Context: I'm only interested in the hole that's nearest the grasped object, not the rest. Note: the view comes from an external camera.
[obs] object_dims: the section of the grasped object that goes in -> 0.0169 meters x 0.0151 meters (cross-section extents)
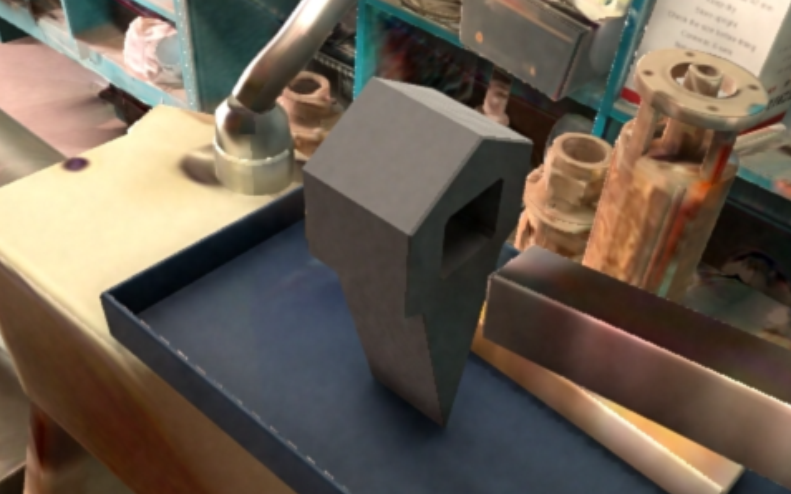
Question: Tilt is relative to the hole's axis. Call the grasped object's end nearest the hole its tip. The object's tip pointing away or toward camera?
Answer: away
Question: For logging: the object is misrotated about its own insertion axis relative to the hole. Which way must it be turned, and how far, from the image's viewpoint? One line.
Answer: counterclockwise 11 degrees
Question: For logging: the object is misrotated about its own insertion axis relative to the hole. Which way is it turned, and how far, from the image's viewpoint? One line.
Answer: clockwise 11 degrees
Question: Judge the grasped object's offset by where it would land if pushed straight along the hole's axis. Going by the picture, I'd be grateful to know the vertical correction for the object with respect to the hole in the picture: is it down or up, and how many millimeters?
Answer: Up, 7 mm
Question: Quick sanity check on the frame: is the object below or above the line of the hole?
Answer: Below
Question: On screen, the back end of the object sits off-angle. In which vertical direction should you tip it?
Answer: Down
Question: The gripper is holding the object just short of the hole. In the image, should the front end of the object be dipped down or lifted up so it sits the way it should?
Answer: up
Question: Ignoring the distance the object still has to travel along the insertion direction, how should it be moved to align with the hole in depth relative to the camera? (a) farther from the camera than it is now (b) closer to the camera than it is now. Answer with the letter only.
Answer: b
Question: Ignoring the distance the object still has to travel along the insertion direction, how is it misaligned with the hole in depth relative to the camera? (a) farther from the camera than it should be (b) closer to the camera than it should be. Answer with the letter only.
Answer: a
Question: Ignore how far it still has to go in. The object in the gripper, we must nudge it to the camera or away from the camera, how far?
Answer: To the camera, 6 mm.
